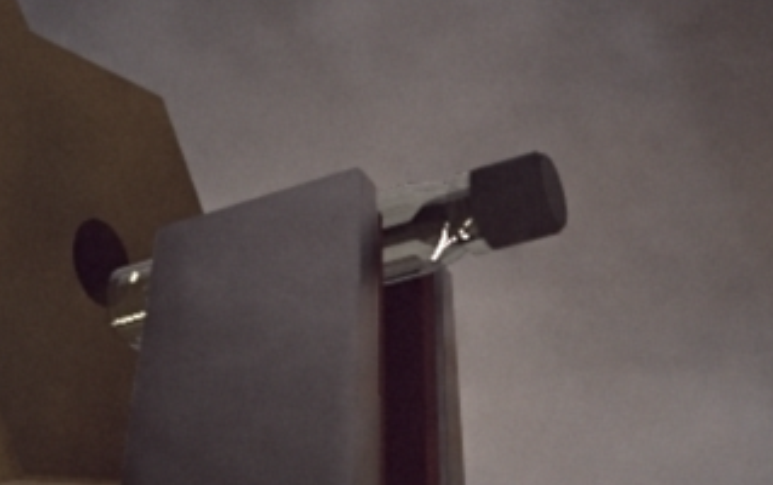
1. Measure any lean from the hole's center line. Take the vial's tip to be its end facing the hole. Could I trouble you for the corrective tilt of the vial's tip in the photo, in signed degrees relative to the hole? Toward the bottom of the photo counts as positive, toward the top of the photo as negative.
-2.4°
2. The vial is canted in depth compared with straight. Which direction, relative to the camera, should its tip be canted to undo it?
Away from the camera
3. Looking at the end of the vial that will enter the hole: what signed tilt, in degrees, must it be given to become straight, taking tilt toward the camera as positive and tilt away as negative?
-2.1°
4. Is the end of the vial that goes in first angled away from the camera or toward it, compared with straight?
toward
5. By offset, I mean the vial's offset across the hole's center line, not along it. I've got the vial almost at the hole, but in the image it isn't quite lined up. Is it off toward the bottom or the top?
bottom
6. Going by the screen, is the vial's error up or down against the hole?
The error is down on the screen.
